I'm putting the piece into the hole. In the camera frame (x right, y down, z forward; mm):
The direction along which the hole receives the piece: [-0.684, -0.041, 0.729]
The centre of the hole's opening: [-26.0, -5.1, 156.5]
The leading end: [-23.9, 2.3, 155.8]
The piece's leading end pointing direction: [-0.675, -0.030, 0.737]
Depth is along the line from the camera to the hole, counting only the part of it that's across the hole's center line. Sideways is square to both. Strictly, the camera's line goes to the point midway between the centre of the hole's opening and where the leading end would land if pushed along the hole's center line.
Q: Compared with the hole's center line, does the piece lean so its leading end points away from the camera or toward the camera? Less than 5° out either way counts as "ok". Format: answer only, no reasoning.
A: ok
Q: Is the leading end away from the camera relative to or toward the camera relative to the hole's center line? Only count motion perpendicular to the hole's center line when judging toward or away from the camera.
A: away
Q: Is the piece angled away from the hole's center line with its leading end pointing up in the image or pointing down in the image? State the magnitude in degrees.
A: down, 0.6°
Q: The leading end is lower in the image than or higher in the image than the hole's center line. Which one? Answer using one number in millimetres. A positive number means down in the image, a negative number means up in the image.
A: 7.2
